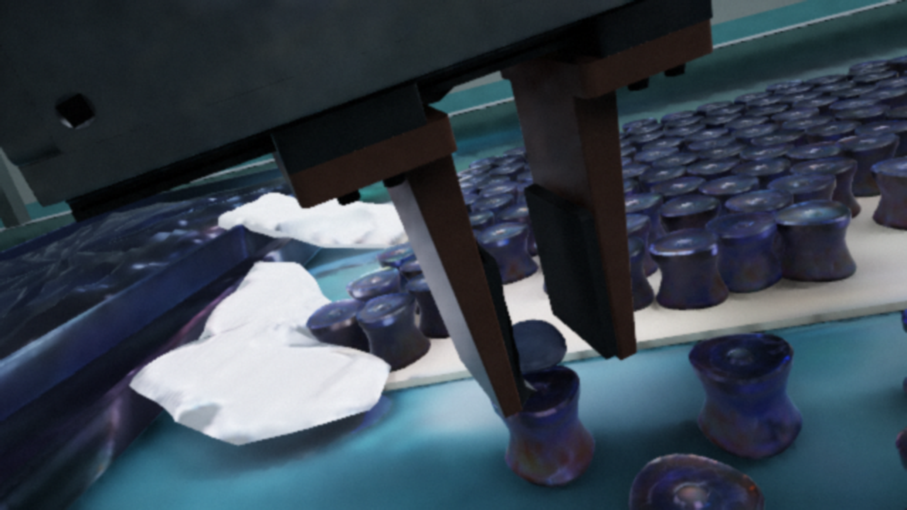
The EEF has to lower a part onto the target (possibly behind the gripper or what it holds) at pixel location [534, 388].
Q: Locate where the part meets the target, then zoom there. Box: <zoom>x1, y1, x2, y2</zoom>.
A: <zoom>450, 290, 630, 470</zoom>
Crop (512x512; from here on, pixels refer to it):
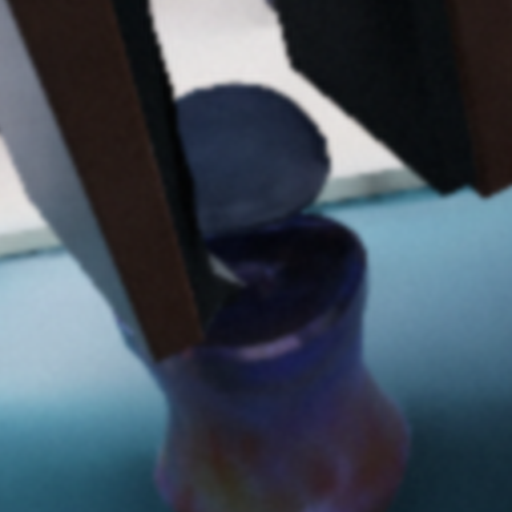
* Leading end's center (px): (218, 165)
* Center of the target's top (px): (239, 278)
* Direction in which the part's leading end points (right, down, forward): [0.22, 0.84, 0.50]
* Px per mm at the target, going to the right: 11.4
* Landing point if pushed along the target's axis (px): (242, 261)

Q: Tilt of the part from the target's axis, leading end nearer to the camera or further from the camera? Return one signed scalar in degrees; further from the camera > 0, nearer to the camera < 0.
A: 12

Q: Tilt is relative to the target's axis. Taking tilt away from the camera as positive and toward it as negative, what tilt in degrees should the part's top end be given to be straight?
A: +12°

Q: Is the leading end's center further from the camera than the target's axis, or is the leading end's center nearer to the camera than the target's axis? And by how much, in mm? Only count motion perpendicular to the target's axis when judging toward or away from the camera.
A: 3 mm further

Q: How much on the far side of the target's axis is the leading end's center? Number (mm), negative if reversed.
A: 3
